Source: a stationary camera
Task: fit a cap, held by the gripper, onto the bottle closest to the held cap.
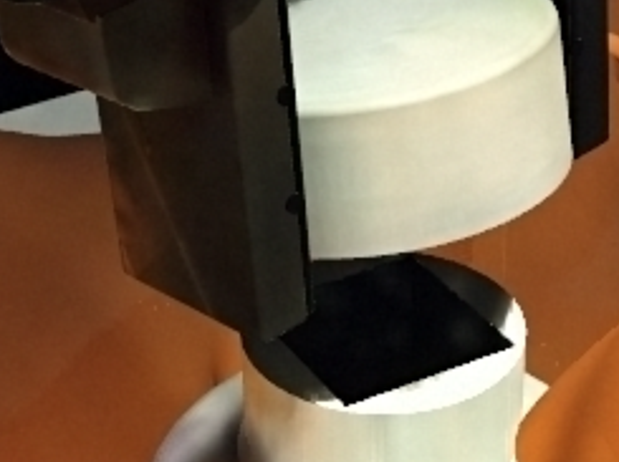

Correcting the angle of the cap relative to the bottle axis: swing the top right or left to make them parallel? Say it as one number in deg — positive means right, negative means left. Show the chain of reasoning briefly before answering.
Bottom at (379, 172)
10 mm back along its center line: (366, 83)
If it were straight, that would be at (378, 87)
The difference has a component of 12.4 px left
At about 9.98 px/mm, that's 12.4 / 9.98 = 1.2 mm
Its top leans asin(1.2 / 10) = 7° that way, so its bottom points right
Answer: 7

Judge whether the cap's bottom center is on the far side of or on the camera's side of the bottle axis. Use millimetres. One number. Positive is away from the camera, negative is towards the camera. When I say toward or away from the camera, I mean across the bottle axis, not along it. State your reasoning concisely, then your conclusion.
Bottom at (379, 172), bottle at (381, 327)
Gap along the axis ≈ 19.4 mm
Pushed straight on, it lands at (380, 325)
Its miss has a component of 1.4 px away from the camera
Scale that way ≈ 5.3 px/mm
Offset = 1.4 / 5.3 = 0.3 mm
Answer: 0.3

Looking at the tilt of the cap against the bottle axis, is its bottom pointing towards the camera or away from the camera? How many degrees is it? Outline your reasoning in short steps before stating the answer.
If it were straight, the cap would be seen about 59° from end-on
It's seen about 67° from end-on
Its top leans 67 - 59 = 8° away from the camera, so its bottom points towards the camera
Answer: 8° towards
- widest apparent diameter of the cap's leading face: 382 px
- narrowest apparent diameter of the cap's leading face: 150 px
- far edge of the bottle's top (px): (381, 249)
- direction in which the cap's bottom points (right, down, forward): [0.18, 0.90, 0.40]
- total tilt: 10°
